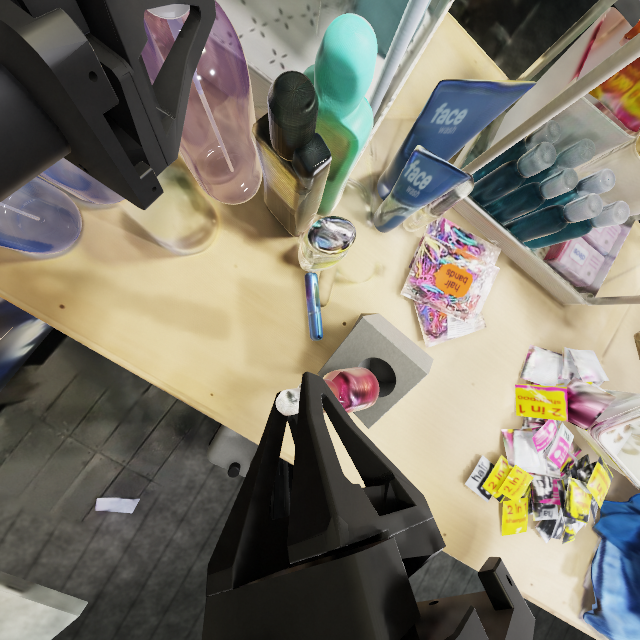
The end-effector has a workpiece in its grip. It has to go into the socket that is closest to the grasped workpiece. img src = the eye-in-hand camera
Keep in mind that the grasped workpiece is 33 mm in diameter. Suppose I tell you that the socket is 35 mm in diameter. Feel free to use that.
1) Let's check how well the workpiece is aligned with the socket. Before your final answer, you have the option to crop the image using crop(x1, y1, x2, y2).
crop(250, 340, 440, 530)
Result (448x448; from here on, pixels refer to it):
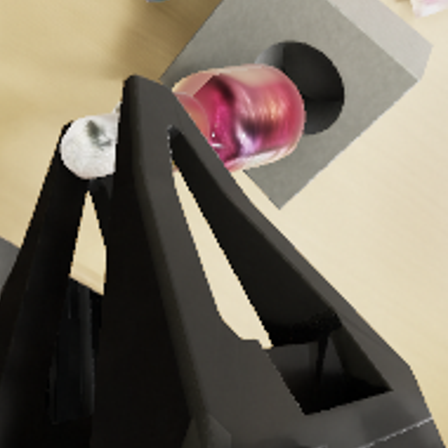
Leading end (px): [266, 110]
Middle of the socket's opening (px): [295, 88]
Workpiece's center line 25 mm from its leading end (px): [228, 118]
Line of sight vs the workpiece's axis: 29°
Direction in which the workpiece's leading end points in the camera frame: [0.63, 0.13, 0.76]
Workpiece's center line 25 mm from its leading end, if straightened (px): [239, 136]
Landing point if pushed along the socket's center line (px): [275, 101]
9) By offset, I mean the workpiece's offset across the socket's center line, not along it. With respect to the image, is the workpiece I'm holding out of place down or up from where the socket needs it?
down
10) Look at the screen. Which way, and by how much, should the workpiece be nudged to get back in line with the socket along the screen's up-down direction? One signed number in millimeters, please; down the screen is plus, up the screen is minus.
-7 mm
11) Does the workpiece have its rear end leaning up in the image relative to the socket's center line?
Yes
